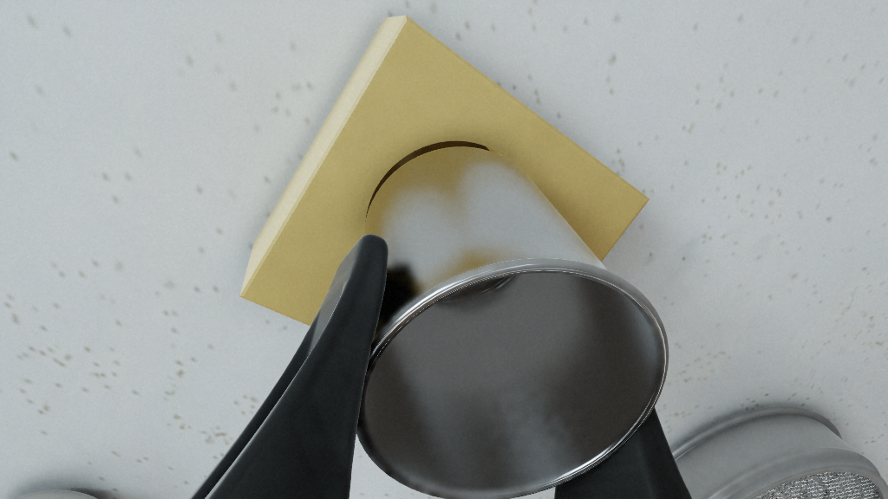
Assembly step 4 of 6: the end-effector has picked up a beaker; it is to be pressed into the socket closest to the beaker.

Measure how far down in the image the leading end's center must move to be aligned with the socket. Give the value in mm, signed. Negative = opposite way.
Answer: 3.6
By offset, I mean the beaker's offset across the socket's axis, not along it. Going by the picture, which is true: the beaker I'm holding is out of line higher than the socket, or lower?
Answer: higher
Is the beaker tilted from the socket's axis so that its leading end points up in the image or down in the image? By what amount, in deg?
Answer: up, 6°
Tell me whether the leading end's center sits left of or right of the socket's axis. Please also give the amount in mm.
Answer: left, 2.0 mm
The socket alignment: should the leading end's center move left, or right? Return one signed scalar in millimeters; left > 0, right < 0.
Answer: -2.0
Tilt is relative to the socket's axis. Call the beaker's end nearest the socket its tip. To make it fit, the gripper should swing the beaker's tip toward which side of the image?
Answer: Left
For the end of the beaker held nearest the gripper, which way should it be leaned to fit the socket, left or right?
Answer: right
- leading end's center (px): (454, 229)
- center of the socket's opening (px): (451, 226)
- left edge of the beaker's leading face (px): (366, 233)
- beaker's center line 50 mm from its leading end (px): (485, 316)
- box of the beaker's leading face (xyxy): [367, 146, 537, 300]
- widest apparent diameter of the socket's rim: 171 px
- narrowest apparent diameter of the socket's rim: 154 px
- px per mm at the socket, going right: 2.6
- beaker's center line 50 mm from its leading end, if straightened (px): (501, 297)
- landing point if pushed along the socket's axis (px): (445, 218)
